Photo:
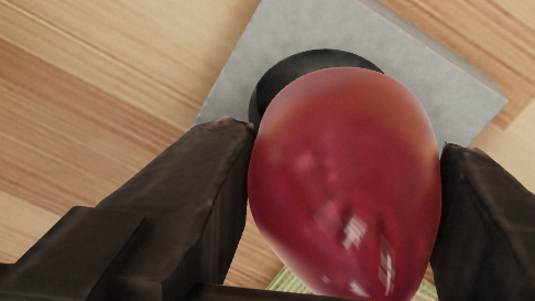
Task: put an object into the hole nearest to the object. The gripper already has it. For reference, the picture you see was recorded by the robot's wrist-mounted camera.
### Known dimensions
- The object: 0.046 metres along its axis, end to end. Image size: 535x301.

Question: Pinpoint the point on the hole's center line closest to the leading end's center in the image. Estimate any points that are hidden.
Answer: [321, 152]
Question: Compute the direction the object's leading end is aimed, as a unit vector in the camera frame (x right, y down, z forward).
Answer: [0.02, -0.45, 0.89]
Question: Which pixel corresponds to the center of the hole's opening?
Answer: [324, 120]
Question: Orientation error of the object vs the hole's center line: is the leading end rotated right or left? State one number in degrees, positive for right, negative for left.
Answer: 1
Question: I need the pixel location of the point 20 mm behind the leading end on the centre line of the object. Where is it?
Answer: [343, 197]
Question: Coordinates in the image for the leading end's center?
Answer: [345, 144]
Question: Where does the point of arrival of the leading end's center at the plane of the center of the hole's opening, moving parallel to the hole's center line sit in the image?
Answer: [345, 113]
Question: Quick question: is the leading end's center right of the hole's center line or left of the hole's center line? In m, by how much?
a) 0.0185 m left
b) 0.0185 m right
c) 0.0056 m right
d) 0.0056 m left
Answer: c
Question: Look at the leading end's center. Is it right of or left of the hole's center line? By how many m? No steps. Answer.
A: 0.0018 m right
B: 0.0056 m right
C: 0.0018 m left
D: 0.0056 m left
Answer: B
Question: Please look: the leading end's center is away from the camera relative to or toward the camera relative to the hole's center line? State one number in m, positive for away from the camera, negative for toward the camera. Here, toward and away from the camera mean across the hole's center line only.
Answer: -0.0026
